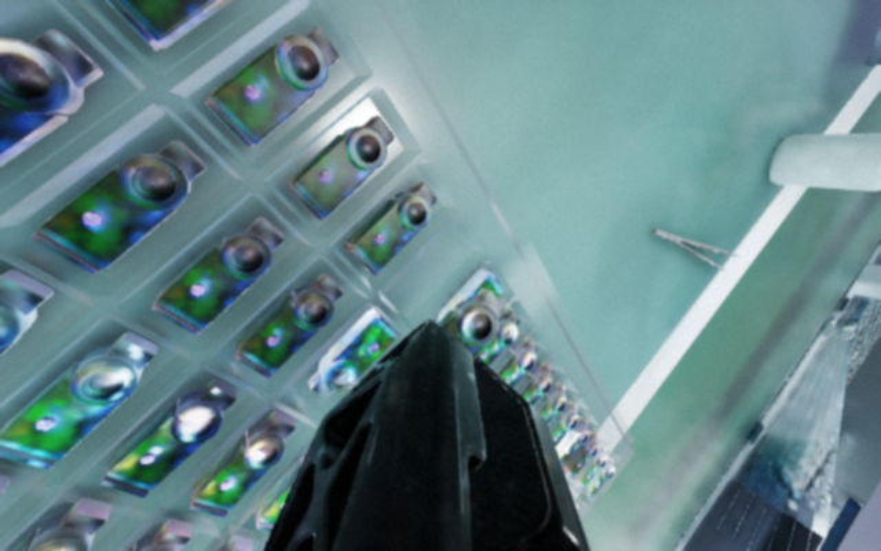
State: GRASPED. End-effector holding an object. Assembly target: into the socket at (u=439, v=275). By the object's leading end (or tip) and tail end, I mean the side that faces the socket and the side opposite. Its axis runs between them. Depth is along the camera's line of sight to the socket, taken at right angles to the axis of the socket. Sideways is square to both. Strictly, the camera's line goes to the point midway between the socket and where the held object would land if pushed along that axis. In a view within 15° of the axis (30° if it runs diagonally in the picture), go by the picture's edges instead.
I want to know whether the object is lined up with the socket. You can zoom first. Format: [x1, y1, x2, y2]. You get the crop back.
[310, 150, 620, 460]
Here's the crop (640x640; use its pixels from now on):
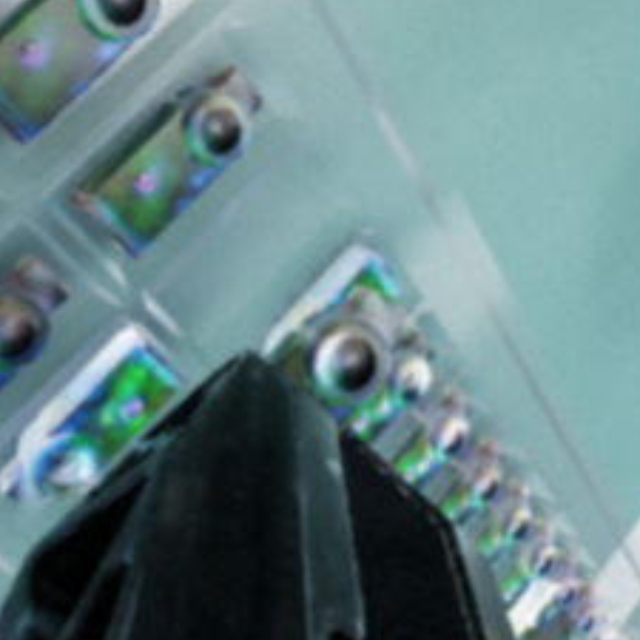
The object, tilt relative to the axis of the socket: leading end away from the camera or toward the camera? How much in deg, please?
Away, 21 degrees
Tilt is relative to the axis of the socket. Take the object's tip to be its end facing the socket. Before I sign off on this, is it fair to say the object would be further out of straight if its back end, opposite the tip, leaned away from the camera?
No
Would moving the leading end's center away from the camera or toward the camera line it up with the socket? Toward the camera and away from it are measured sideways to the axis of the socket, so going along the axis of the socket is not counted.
Away
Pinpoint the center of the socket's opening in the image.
(268, 259)
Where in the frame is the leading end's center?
(295, 383)
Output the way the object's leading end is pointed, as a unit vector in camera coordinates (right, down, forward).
[-0.26, -0.08, 0.96]
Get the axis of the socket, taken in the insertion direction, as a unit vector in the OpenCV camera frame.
[-0.51, -0.30, 0.81]
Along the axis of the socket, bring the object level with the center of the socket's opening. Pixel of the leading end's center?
(218, 319)
